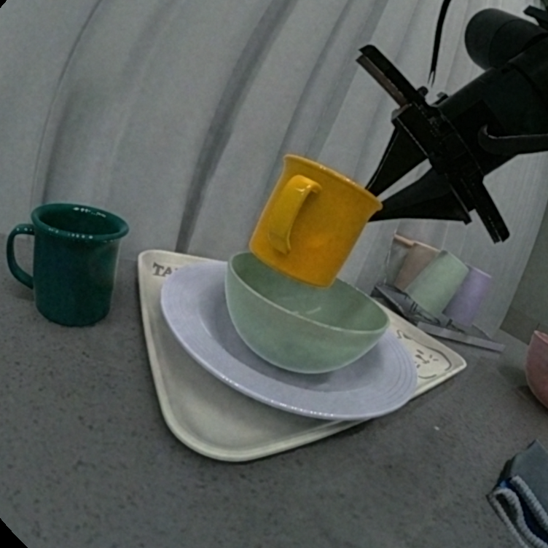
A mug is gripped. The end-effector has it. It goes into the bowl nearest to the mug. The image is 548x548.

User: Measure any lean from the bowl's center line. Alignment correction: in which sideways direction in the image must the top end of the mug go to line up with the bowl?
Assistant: Left
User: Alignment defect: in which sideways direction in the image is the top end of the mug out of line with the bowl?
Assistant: Right
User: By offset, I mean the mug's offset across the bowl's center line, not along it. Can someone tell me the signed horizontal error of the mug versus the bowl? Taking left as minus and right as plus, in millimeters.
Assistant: -21.5 mm
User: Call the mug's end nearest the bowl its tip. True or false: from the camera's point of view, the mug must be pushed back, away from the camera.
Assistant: True
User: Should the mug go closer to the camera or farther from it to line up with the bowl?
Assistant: Farther
